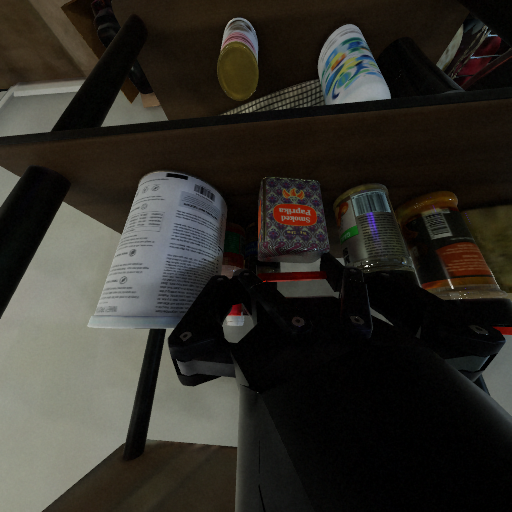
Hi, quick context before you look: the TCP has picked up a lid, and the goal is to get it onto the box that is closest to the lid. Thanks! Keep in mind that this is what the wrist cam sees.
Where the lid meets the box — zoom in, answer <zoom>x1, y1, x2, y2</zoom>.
<zoom>240, 190, 360, 310</zoom>
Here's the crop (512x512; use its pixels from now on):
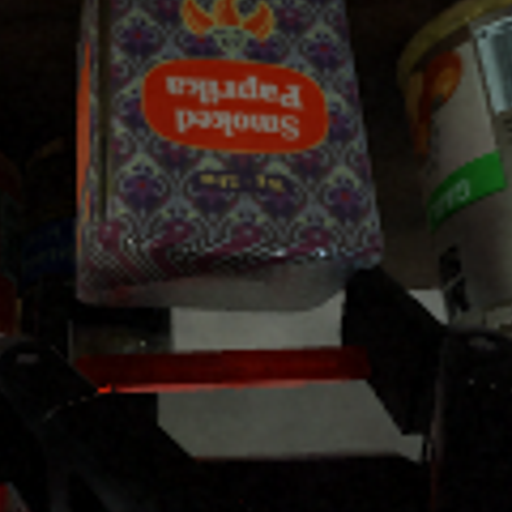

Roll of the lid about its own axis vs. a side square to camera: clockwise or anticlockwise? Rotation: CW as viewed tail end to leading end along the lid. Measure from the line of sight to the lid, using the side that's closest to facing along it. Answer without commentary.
Clockwise

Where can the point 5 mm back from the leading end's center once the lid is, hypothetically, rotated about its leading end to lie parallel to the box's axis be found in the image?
[206, 379]

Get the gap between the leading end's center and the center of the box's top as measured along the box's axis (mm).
17 mm

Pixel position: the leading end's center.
[205, 358]

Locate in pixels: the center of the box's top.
[218, 278]

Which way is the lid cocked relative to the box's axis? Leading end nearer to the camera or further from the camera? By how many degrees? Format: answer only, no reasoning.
Nearer, 11°

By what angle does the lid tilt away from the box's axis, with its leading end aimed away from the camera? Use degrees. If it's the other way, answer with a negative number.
-11

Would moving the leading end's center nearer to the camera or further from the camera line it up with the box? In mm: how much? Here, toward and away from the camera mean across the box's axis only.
Can't tell exactly from this view: probably between 15 mm nearer and 3 mm nearer. A closer look or another angle would help.

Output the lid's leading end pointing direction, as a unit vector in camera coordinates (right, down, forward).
[-0.04, -0.98, 0.19]

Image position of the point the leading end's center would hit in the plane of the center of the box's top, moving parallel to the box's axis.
[201, 291]

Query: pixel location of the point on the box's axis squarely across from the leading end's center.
[222, 348]
